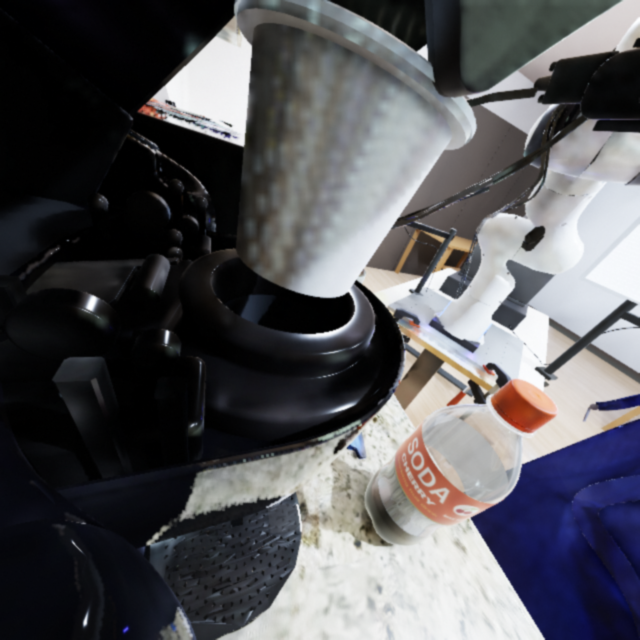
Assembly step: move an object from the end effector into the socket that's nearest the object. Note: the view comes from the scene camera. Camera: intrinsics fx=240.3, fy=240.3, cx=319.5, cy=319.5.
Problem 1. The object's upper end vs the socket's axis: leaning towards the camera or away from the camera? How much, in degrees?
Away, 1°
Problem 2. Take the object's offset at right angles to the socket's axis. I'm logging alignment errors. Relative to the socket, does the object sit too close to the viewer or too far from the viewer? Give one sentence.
It sits too close to the viewer.
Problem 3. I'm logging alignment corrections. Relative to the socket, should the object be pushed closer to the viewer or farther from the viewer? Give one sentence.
It should be pushed farther from the viewer.
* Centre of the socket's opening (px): (288, 287)
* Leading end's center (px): (296, 263)
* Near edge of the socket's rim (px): (277, 329)
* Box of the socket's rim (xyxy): [212, 256, 352, 332]
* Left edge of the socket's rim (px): (216, 268)
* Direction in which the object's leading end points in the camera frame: [-0.37, 0.77, 0.52]
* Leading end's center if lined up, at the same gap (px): (294, 260)
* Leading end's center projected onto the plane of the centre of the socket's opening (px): (289, 290)
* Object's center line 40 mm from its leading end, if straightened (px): (339, 94)
